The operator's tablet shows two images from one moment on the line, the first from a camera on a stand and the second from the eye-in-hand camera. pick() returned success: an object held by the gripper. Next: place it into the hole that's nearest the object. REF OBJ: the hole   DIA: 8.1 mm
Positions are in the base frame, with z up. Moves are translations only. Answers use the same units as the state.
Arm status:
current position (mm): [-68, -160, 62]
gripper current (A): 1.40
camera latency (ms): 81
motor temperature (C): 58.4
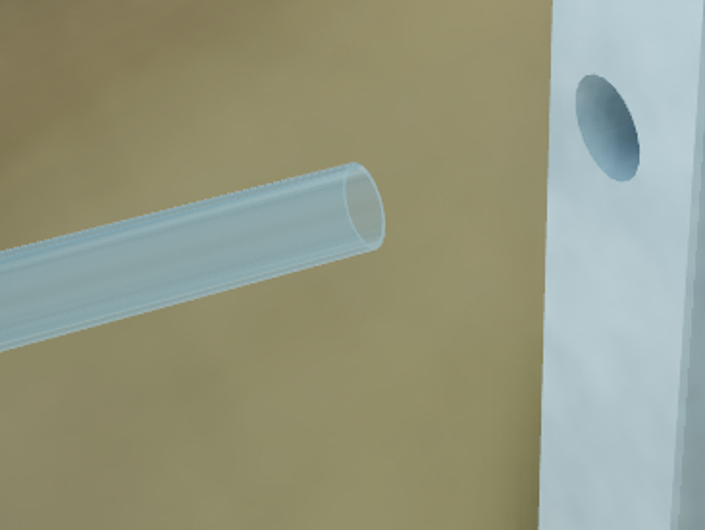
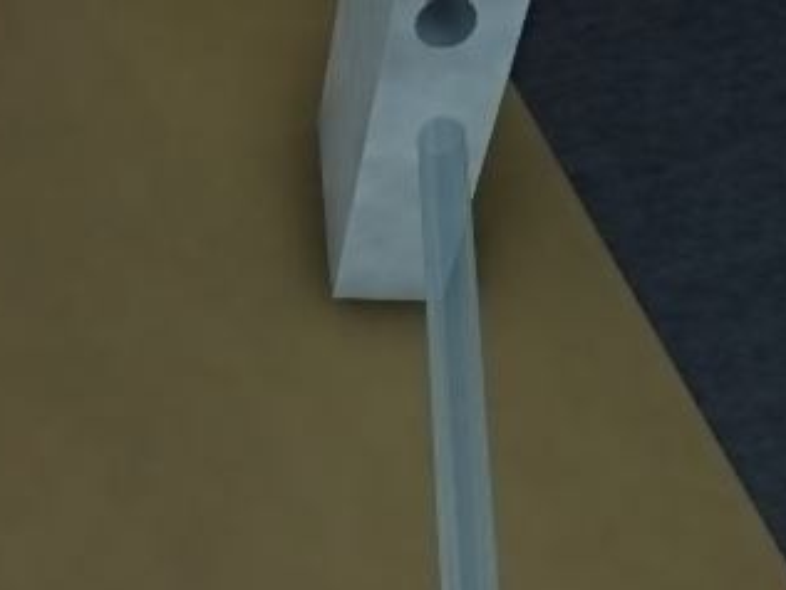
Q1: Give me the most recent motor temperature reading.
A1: 58.4 C
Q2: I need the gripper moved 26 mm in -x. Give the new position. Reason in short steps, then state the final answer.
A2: Now at [-68, -160, 62]
Move by [-26, 0, 0]
x: -68 - 26 = -94
y: -160 + 0 = -160
z: 62 + 0 = 62
=> [-94, -160, 62]
